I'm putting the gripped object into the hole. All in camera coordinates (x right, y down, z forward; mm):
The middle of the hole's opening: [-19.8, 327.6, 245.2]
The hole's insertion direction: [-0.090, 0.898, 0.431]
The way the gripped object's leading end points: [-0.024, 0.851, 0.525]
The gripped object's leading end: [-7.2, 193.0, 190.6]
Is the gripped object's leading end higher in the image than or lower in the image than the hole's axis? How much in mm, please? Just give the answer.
9.0 mm higher

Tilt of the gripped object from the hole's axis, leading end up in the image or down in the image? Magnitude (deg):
6.0° up

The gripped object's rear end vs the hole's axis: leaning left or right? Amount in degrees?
3.7° left

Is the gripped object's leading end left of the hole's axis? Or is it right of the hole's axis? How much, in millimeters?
0.4 mm left
